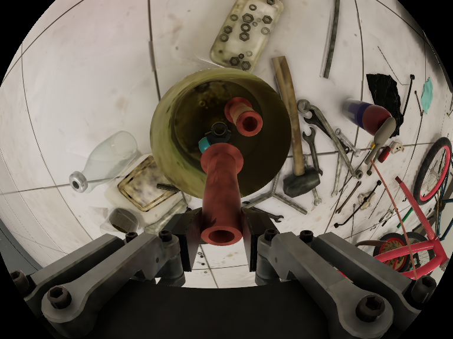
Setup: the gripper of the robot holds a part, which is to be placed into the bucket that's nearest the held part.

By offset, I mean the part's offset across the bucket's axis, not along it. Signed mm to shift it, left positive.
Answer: -2.0 mm
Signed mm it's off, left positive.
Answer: 2.0 mm
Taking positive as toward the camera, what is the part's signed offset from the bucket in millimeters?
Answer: -10.7 mm
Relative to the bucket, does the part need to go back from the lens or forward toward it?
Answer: Forward toward the lens, 10.7 mm.
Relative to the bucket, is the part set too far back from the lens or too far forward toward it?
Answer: Too far back from the lens, 10.7 mm.
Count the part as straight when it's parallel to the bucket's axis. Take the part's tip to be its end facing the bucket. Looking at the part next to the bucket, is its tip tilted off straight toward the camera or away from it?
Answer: Its tip is tilted off toward the camera.
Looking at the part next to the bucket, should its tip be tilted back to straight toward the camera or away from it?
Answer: Its tip should be tilted back away from the camera.
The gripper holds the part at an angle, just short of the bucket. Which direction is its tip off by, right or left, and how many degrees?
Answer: Right, 3.9 degrees
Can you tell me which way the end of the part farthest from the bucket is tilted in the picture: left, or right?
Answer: Left
